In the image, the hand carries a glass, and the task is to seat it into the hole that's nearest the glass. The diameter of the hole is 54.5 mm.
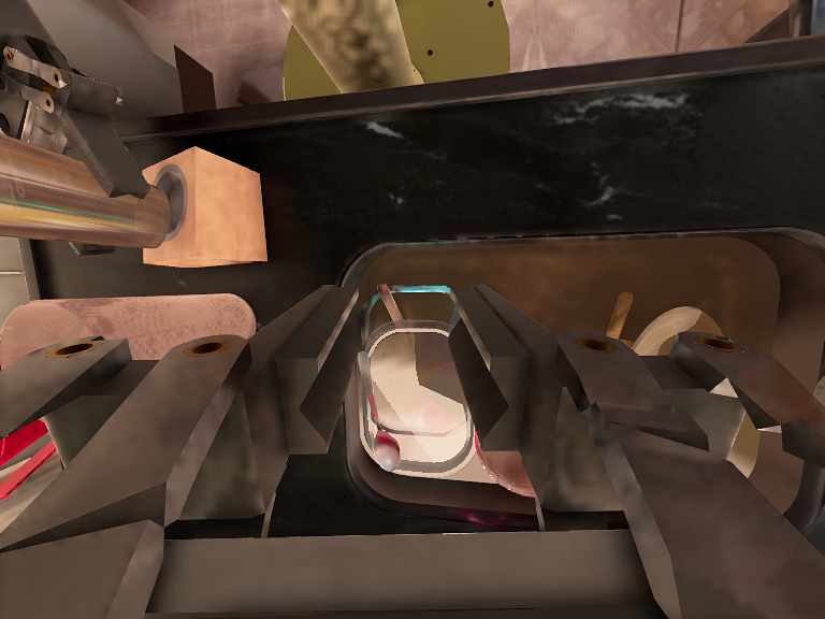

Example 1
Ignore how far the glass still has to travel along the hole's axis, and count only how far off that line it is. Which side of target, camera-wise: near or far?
Near.
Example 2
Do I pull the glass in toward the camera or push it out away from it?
Push it out away from the camera, 10.4 mm.
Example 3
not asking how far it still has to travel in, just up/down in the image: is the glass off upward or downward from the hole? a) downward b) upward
a
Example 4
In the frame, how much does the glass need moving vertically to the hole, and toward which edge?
15.1 mm, toward the top edge
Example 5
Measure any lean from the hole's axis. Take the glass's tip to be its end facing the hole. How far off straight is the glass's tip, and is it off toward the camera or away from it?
2°, toward the camera
